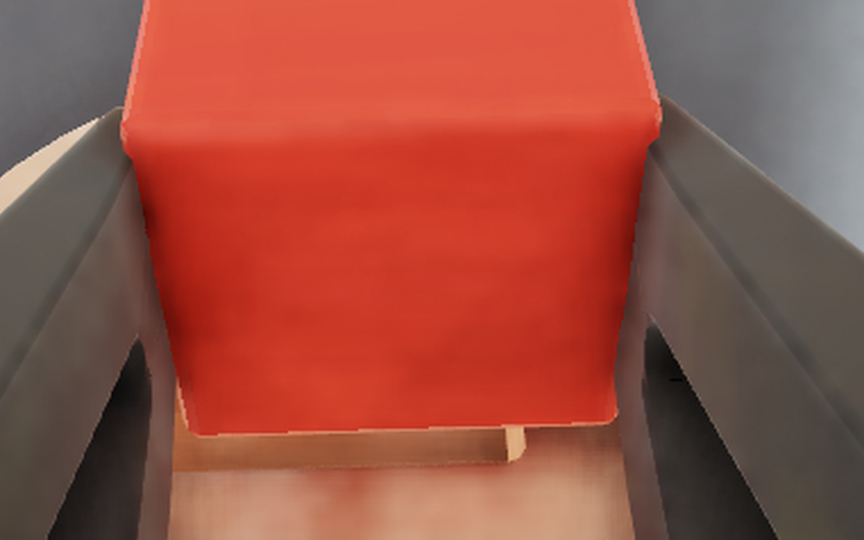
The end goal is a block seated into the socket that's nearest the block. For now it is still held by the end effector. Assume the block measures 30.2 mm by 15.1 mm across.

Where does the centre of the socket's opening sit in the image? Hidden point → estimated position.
(305, 368)
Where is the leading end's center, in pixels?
(399, 350)
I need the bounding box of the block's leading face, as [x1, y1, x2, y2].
[184, 266, 620, 445]
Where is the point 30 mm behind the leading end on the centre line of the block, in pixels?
(387, 32)
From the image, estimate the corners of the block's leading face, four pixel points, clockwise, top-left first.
(203, 279), (592, 266), (620, 431), (184, 445)
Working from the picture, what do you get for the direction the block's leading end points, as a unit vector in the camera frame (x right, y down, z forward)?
[0.03, 0.75, 0.66]
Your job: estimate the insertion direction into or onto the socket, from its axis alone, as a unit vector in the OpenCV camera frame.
[0.04, 0.74, 0.67]
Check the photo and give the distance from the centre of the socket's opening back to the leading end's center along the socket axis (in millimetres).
5.3 mm
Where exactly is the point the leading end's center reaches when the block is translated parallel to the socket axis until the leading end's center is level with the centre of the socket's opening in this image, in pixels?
(402, 393)
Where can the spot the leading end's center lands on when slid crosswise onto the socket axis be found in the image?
(300, 326)
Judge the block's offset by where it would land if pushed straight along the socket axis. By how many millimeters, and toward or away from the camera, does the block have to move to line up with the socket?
3.1 mm away from the camera.
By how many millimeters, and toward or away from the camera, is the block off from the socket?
3.1 mm toward the camera.
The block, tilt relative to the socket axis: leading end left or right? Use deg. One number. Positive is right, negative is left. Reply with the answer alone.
-1
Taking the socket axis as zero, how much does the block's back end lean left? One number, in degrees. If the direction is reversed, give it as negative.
-1
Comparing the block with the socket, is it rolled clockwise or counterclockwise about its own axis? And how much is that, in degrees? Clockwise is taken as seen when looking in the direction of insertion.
0°
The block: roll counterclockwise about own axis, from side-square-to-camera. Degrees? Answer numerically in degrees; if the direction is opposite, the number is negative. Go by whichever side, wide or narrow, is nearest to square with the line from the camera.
0
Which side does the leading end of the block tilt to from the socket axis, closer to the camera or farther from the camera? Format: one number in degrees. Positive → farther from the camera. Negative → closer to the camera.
-1
